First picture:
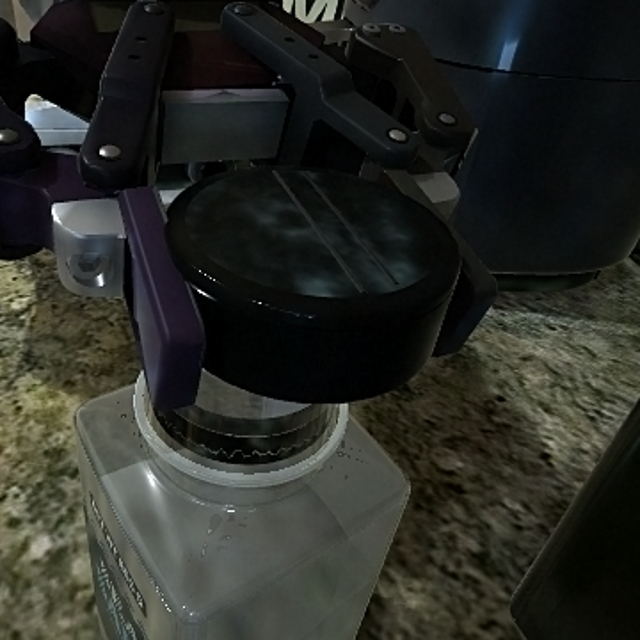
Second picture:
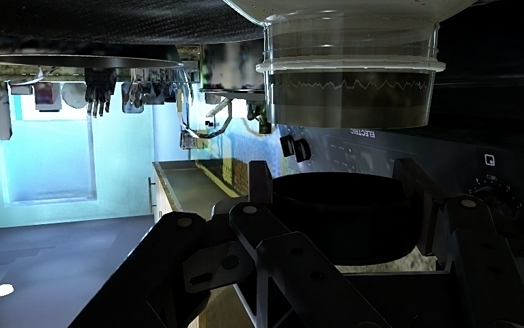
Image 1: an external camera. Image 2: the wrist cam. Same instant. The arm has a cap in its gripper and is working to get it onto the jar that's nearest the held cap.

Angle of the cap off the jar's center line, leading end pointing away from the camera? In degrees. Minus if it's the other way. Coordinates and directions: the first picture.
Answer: 0
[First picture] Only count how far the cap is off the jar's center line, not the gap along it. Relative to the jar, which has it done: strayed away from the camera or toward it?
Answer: toward
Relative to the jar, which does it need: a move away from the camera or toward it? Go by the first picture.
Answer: away
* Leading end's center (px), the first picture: [298, 307]
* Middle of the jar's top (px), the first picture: [246, 348]
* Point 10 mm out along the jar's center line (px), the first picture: [250, 316]
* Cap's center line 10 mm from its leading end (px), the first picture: [305, 265]
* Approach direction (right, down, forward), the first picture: [-0.08, 0.82, 0.57]
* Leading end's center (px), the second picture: [339, 186]
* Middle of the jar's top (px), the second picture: [344, 121]
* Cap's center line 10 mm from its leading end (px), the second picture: [338, 212]
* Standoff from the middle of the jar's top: 24.5 mm
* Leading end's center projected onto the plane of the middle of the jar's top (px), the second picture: [341, 118]
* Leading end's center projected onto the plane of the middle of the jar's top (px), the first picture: [284, 393]
